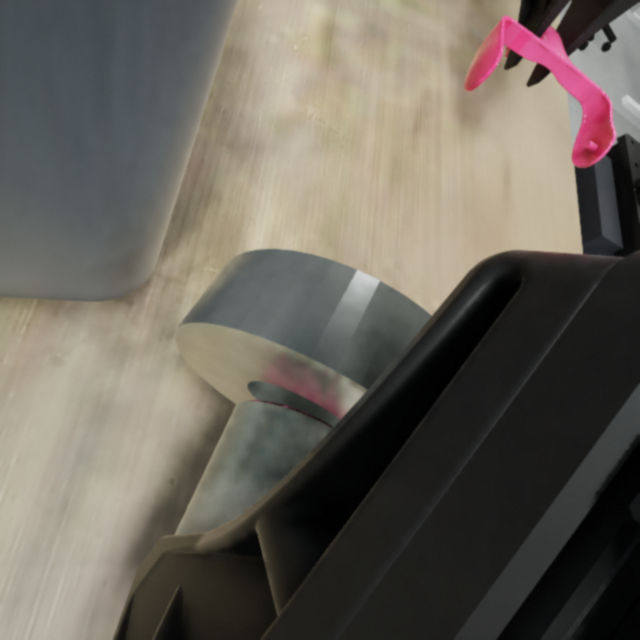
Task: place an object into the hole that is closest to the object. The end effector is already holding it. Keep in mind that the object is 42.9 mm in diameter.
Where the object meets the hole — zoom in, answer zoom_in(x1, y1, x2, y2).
zoom_in(210, 330, 400, 520)
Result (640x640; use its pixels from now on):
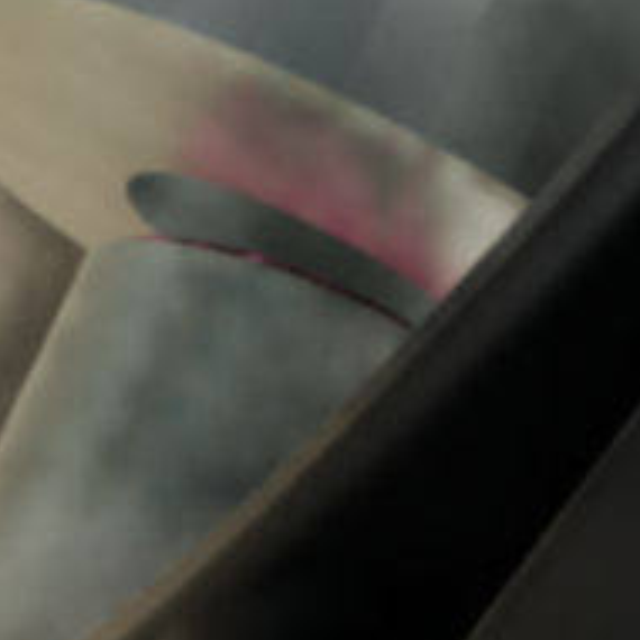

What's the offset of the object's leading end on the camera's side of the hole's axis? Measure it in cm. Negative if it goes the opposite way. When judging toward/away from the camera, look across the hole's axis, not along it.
0.03

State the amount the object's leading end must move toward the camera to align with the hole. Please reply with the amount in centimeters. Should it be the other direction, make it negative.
-0.03

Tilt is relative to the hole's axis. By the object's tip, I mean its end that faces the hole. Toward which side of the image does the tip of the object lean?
Left

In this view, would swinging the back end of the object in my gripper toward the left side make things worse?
No

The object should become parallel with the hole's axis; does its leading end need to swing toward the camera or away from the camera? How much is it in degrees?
4° toward

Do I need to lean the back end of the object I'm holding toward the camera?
No.

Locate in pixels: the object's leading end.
(283, 328)

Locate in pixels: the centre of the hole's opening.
(307, 286)

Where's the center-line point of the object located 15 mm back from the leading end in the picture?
(229, 473)

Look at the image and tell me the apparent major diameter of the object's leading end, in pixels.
419

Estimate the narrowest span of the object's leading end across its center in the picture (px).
116

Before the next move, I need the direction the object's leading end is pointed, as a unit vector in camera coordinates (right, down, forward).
[0.31, -0.79, 0.52]

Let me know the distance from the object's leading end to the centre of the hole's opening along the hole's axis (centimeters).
0.51

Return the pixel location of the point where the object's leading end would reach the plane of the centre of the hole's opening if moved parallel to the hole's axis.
(305, 284)
